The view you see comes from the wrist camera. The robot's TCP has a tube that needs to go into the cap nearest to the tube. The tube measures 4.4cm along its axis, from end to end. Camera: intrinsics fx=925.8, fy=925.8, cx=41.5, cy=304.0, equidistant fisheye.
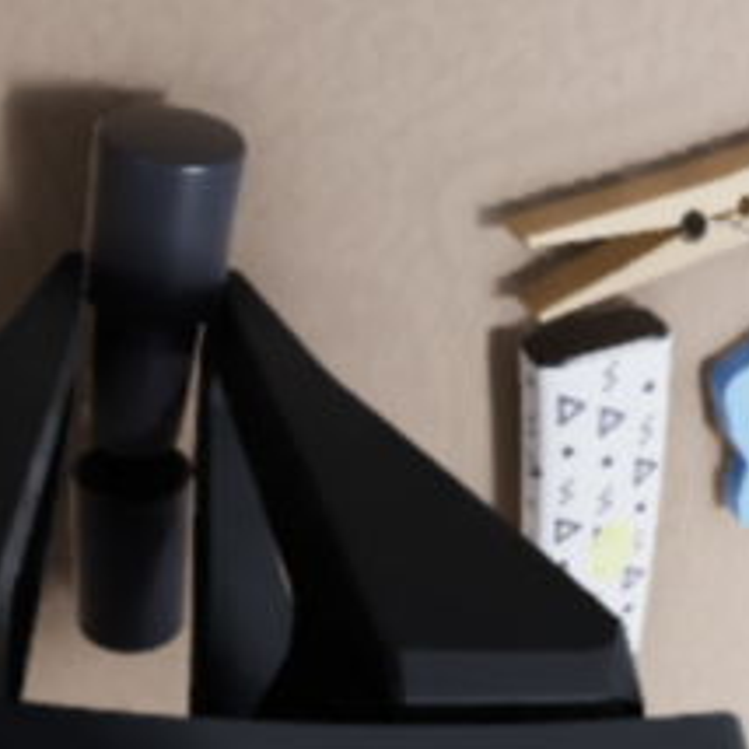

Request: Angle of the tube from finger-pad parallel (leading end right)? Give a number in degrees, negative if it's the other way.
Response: 1

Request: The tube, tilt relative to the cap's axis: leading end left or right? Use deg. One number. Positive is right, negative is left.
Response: -6

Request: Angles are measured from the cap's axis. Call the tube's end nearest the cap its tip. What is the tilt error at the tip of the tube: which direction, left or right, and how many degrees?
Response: Left, 6°

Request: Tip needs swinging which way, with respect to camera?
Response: Toward the camera.

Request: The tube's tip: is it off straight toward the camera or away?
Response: Away, by 10°.
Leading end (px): (133, 424)
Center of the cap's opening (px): (131, 468)
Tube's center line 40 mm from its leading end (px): (169, 160)
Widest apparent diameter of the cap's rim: 109 px
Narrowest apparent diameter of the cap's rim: 60 px
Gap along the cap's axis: 7.3 mm
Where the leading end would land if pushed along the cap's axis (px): (133, 468)
